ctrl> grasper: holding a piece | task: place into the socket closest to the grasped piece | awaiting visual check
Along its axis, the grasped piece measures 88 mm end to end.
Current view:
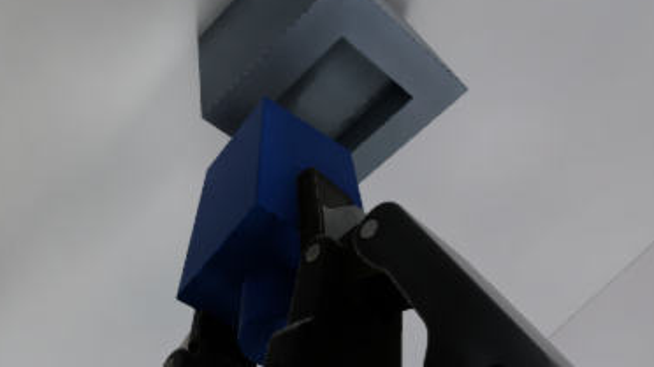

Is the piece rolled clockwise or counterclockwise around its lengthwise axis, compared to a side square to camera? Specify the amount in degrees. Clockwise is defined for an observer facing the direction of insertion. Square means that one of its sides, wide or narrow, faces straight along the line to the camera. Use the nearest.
34.3° clockwise

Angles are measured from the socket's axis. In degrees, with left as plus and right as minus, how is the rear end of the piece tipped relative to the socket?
+7.2°

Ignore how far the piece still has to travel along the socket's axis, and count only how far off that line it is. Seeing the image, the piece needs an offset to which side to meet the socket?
The right

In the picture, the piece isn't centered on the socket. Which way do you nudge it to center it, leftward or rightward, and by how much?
Rightward, 33.8 mm

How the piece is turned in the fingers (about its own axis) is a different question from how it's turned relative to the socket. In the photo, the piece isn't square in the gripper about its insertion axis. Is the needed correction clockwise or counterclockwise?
Clockwise

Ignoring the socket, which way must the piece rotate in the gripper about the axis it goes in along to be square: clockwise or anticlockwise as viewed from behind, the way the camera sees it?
clockwise

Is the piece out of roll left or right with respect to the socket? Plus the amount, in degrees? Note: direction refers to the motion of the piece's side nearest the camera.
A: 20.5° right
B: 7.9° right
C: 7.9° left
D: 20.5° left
C

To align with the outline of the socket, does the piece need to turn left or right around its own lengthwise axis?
right

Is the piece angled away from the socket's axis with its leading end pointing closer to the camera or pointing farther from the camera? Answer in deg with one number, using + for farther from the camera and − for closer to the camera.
9.3

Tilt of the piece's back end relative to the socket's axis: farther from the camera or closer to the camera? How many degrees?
9.3° closer
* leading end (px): (277, 160)
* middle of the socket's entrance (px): (339, 105)
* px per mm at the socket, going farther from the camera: 1.7
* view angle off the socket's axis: 37.1°
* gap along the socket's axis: 23.6 mm
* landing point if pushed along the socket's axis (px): (269, 128)
